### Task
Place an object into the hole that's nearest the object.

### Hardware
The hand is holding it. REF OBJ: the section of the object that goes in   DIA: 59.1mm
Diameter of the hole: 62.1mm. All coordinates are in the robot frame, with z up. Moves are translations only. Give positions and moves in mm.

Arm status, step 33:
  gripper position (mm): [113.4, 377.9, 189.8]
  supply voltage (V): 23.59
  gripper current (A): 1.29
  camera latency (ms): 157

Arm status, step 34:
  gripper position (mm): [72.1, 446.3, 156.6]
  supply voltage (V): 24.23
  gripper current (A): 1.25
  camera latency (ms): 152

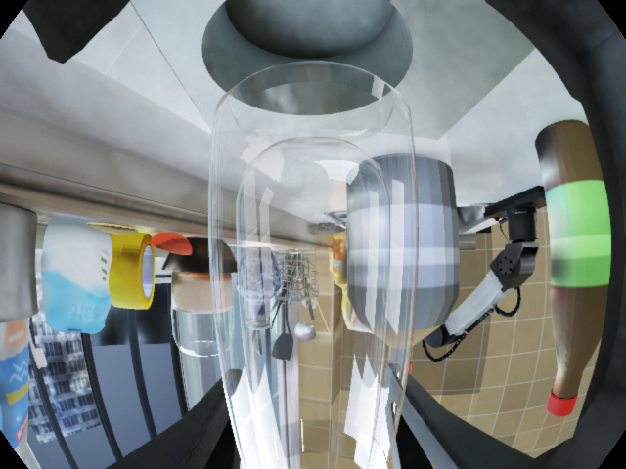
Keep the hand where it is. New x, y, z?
[72.1, 446.3, 156.6]
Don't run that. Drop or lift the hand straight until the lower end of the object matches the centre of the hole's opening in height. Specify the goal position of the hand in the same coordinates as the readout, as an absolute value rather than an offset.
[72.1, 446.3, 146.1]
